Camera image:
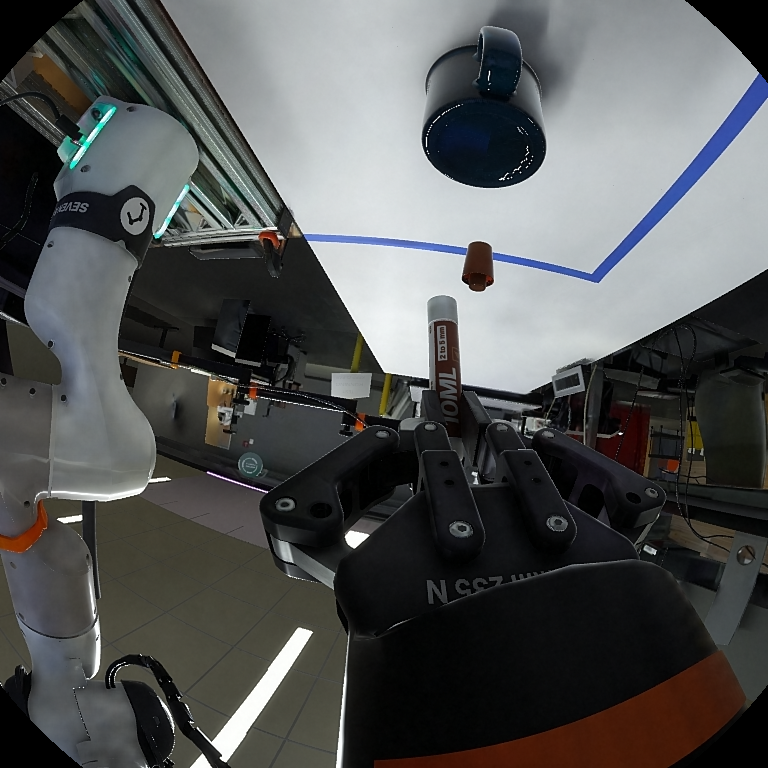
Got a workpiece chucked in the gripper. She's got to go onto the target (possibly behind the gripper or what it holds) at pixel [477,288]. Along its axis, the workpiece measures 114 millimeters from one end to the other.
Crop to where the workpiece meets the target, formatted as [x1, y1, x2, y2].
[360, 240, 500, 380]
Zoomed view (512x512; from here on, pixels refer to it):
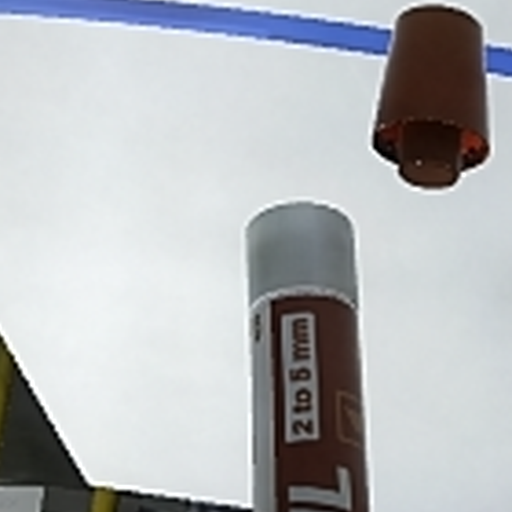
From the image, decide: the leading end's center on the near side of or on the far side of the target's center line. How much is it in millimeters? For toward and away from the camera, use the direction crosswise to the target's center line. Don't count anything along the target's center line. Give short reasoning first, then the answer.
Leading end at [299, 231], target at [428, 177]
Gap along the axis ≈ 6.8 mm
Pushed straight on, it lands at [304, 193]
Its miss has a component of 31.3 px to the far side
Scale that way ≈ 2.63 px/mm
Offset = 31.3 / 2.63 = 11.9 mm
So: Far side, 11.9 mm
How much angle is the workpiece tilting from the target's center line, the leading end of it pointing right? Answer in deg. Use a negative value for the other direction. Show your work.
Leading end at [299, 231]
30 mm back along its center line: [307, 396]
If it were straight, that would be at [276, 405]
The difference has a component of 31.0 px right
At about 6.42 px/mm, that's 31.0 / 6.42 = 4.8 mm
Its back end leans asin(4.8 / 30) = 9° that way, so its leading end points left
So: -9
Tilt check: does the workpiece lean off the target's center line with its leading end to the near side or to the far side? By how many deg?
Far side, 10 degrees
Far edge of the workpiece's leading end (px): [300, 259]
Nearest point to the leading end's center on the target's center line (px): [424, 217]
